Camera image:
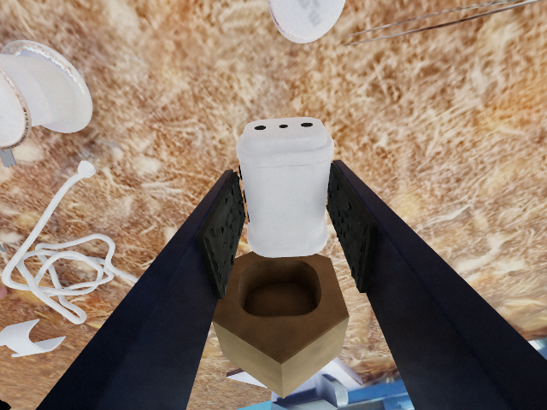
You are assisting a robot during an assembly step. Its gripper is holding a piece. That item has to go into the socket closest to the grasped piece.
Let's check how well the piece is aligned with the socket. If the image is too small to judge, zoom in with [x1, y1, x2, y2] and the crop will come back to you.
[120, 90, 430, 400]
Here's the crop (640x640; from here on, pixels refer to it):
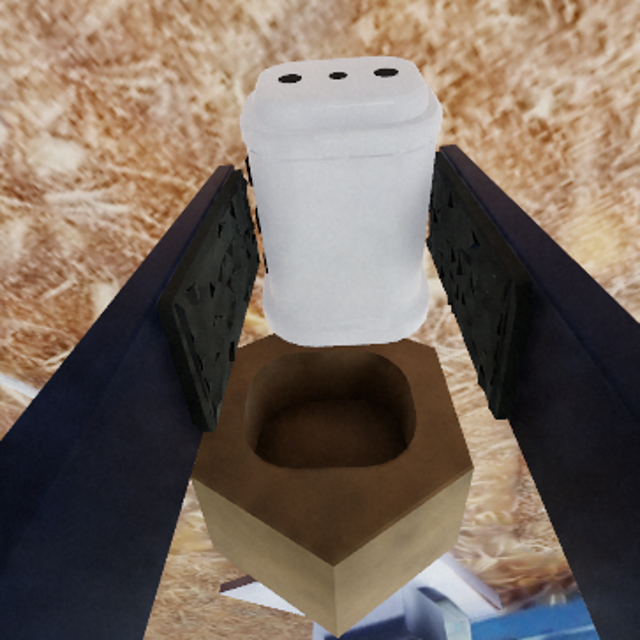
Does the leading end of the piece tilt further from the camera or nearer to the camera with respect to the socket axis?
Further
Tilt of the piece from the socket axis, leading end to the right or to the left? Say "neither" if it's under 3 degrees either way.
neither
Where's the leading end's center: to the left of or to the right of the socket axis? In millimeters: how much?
5.3 mm right
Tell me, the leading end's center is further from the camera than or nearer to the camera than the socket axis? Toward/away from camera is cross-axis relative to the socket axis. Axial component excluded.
Further
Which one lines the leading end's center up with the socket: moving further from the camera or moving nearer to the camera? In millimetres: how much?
13.6 mm nearer
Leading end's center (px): (344, 294)
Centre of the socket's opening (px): (328, 401)
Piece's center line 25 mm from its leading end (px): (342, 222)
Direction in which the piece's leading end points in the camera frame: [0.06, 0.77, 0.64]
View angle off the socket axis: 38.9 degrees
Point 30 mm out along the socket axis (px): (324, 319)
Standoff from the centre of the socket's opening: 26.8 mm
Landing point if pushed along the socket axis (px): (345, 364)
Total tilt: 9.2 degrees
